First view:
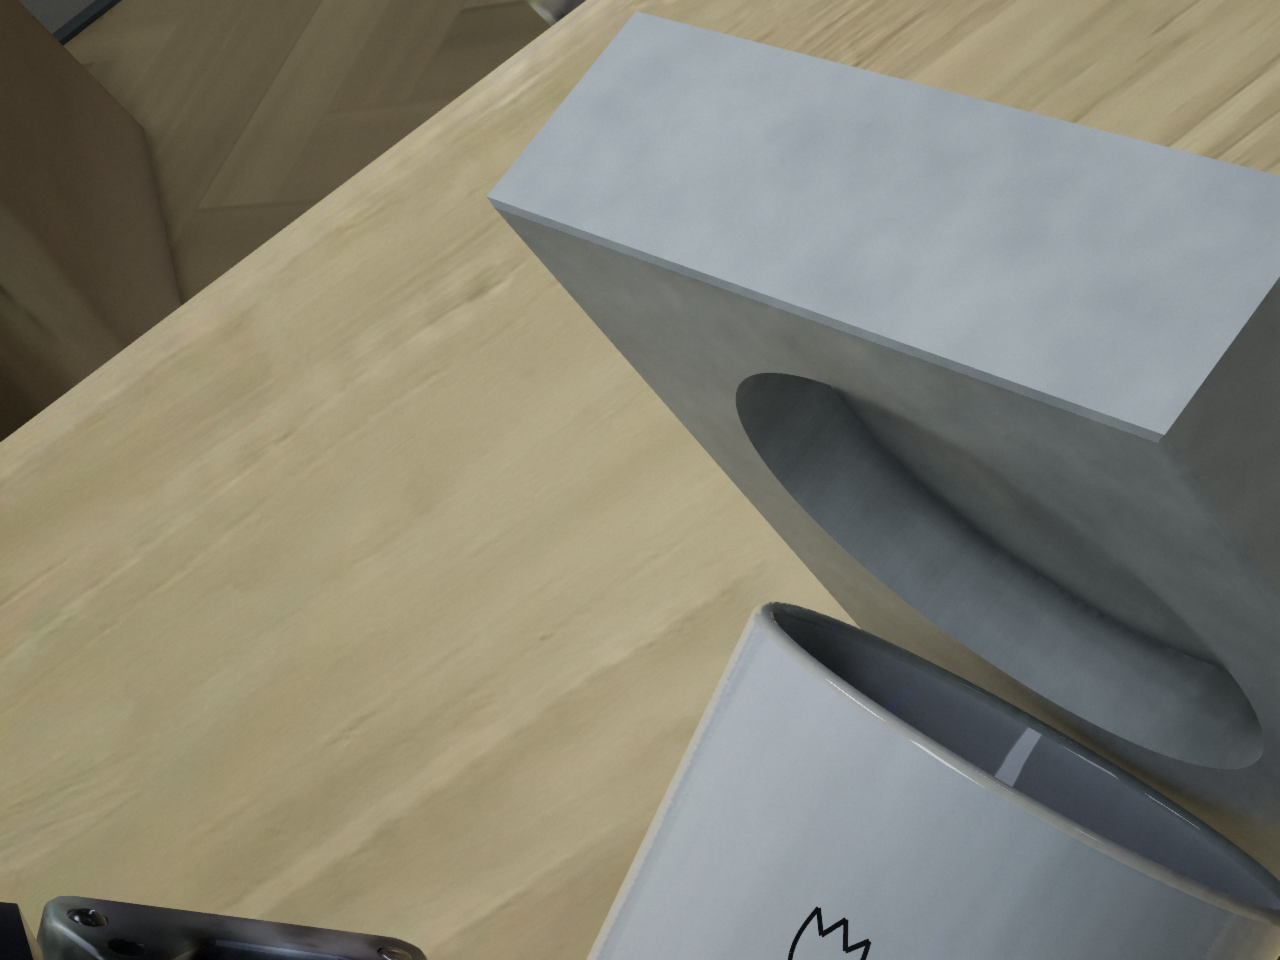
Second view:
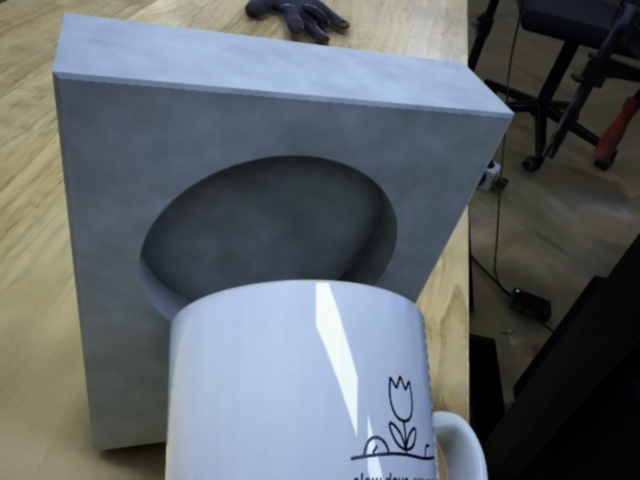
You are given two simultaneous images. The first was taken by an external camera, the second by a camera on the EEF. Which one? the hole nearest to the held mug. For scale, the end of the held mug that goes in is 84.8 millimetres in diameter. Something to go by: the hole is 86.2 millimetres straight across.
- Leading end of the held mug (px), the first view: (1029, 750)
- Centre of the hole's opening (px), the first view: (991, 575)
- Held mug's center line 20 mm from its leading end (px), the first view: (958, 877)
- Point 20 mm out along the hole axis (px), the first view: (906, 691)
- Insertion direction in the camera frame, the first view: [0.60, -0.77, 0.21]
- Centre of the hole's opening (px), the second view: (275, 262)
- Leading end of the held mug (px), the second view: (298, 329)
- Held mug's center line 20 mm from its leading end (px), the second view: (300, 388)
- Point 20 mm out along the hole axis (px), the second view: (288, 308)
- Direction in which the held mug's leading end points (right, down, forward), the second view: [-0.05, -0.87, 0.49]
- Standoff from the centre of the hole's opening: 15 mm
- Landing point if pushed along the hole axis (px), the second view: (289, 296)
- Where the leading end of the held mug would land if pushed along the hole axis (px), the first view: (1091, 664)

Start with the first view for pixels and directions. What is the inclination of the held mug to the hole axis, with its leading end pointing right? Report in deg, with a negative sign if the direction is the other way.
-6.5

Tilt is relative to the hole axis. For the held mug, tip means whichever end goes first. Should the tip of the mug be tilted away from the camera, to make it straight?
Yes

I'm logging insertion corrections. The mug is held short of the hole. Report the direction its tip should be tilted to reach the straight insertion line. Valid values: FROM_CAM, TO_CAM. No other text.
FROM_CAM

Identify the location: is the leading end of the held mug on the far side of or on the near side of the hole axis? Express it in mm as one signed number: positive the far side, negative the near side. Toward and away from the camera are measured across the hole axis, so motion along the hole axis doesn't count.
8

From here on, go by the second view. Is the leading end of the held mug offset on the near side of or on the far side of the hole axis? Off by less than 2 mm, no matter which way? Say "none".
Far side
